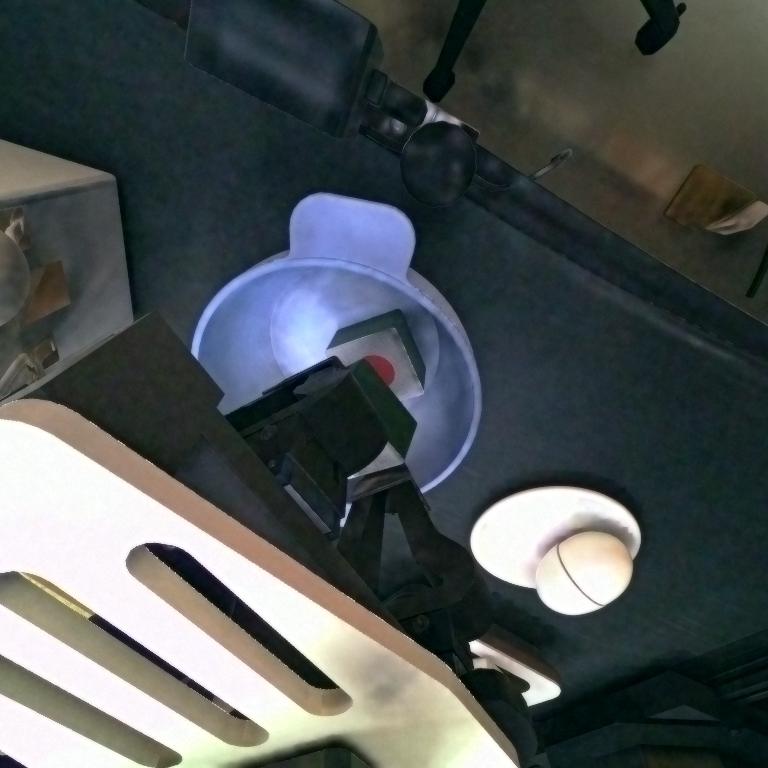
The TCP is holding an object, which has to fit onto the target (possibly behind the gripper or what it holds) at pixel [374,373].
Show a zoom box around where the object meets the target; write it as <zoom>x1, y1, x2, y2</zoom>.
<zoom>290, 270, 490, 470</zoom>
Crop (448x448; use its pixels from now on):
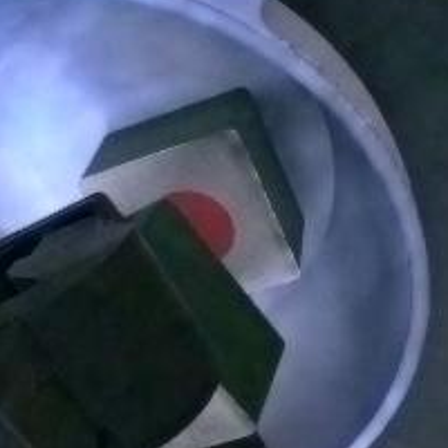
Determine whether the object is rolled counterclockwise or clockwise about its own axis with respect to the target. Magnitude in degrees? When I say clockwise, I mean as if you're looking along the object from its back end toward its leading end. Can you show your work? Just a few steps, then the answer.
Across its leading end, its midline runs from [97, 229] to [217, 370]
Matched to the target, that would run from [115, 222] to [200, 374]
So it's rolled about 13° counterclockwise
=> counterclockwise, 13°
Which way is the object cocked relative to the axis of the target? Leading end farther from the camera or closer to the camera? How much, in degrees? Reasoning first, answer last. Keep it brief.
If it were straight, the object would be seen about 38° from end-on
It's seen about 46° from end-on
Its back end leans 46 - 38 = 8° farther from the camera, so its leading end points closer to the camera
=> closer, 8°
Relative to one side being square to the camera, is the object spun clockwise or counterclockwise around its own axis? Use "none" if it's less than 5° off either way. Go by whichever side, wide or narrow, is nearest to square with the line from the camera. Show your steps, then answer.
Across its leading end, its midline runs from [97, 229] to [217, 370]
Square to the camera, that would run from [72, 255] to [247, 349]
So it's rolled about 30° clockwise
=> clockwise
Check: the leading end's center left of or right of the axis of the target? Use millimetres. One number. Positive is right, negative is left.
-1.2
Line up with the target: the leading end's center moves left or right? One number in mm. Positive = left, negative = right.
-1.2
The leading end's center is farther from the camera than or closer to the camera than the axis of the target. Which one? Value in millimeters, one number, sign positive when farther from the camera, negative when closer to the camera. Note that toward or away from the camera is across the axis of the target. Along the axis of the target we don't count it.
+4.1
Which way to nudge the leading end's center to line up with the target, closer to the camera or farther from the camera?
closer
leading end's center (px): [160, 302]
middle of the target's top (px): [189, 231]
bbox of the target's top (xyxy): [72, 126, 303, 322]
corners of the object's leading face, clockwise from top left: [34, 261], [169, 192], [291, 345], [152, 392]
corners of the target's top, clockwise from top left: [72, 182], [235, 126], [303, 280], [149, 322]
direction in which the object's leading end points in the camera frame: [0.30, -0.60, 0.75]
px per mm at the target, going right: 4.9
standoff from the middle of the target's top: 20.3 mm
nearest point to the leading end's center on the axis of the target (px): [171, 287]
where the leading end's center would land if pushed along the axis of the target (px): [178, 245]
